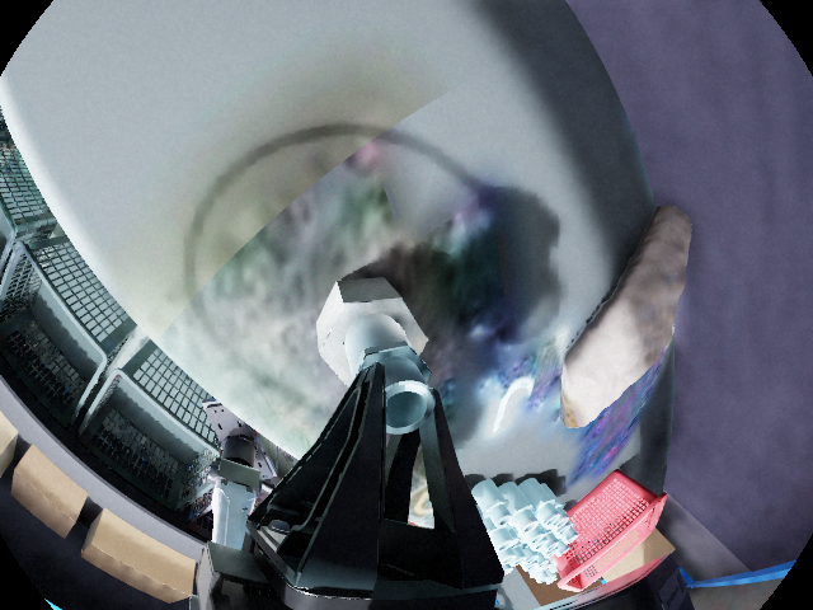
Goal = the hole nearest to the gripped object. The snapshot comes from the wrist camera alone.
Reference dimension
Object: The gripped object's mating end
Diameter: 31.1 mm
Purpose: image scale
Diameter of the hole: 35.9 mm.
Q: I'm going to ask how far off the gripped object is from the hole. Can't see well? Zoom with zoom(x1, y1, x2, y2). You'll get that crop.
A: zoom(260, 280, 450, 470)
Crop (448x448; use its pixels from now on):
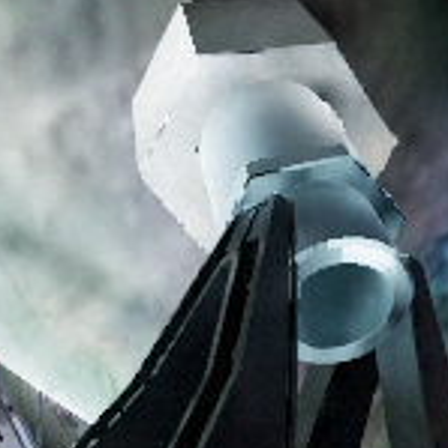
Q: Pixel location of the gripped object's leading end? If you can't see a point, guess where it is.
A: (268, 143)
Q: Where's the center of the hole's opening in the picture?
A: (272, 159)
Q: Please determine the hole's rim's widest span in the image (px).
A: 156 px
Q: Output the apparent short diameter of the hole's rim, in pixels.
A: 136 px
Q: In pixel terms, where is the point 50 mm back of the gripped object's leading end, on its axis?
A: (322, 269)
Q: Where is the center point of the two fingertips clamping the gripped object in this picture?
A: (327, 244)
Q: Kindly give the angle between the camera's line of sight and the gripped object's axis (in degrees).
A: 27.7°
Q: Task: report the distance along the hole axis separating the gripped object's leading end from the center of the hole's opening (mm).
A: 1.1 mm
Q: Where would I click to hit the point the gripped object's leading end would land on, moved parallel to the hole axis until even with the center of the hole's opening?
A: (267, 141)
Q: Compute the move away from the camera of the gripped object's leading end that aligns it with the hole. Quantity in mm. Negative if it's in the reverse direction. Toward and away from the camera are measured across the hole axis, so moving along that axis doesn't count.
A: 4.7
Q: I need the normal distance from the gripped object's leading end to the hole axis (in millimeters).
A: 4.8 mm
